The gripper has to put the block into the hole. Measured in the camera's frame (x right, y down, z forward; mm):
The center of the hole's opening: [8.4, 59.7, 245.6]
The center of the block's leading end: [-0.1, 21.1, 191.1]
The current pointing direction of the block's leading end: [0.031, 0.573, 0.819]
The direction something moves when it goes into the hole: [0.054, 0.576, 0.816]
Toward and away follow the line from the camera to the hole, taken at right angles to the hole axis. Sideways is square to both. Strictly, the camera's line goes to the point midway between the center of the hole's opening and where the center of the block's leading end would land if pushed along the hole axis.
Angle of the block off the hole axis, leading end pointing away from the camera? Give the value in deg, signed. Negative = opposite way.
0.3
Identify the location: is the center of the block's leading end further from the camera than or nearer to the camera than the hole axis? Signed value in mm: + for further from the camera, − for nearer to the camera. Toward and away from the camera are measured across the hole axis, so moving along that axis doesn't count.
0
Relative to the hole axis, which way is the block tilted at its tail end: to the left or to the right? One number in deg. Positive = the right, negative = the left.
1.3
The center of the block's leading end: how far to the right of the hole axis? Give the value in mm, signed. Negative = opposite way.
-5
